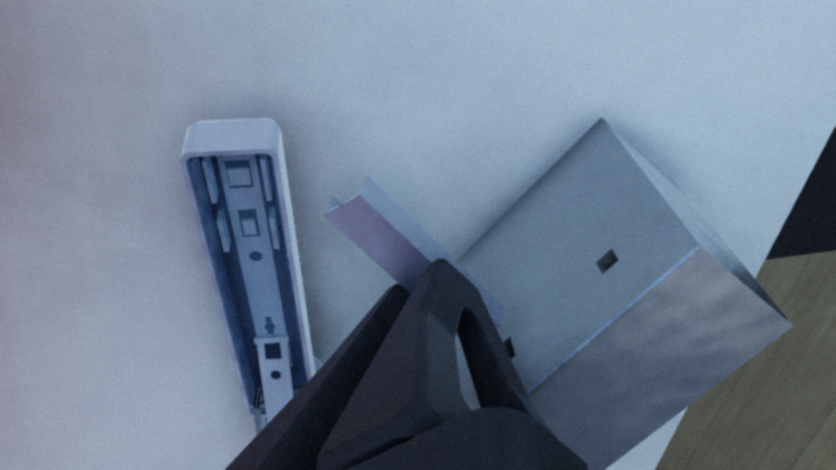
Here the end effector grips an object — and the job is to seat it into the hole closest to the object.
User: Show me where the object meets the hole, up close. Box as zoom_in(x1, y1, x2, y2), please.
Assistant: zoom_in(340, 190, 610, 460)
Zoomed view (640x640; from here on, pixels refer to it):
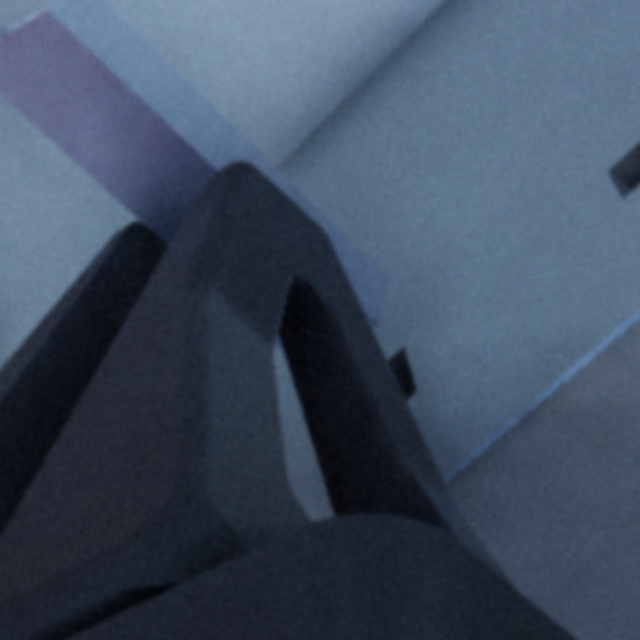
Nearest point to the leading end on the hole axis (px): [304, 367]
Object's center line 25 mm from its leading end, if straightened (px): [164, 201]
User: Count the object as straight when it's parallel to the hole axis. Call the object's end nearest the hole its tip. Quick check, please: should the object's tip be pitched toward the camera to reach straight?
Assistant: Yes
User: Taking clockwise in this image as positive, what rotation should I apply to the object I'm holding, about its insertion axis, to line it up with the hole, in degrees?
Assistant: -24°
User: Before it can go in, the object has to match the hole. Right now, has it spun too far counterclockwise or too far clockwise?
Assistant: clockwise
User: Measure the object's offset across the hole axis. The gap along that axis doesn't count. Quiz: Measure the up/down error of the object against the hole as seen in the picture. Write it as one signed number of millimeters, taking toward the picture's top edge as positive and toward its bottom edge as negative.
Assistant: +6.6 mm
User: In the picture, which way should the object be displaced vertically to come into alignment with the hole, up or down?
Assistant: Down
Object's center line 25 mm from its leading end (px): [188, 176]
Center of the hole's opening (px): [366, 407]
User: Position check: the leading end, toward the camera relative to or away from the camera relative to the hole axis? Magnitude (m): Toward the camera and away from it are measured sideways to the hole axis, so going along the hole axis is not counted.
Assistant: 0.0004 m toward
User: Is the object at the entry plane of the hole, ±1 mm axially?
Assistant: No
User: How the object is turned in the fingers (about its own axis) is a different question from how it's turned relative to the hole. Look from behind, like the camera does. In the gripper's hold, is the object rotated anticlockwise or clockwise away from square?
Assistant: It's rotated clockwise by 13 degrees.
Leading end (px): [338, 316]
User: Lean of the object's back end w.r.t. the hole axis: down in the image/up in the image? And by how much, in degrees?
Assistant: 8° up
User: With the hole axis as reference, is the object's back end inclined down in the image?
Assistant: No
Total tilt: 9°
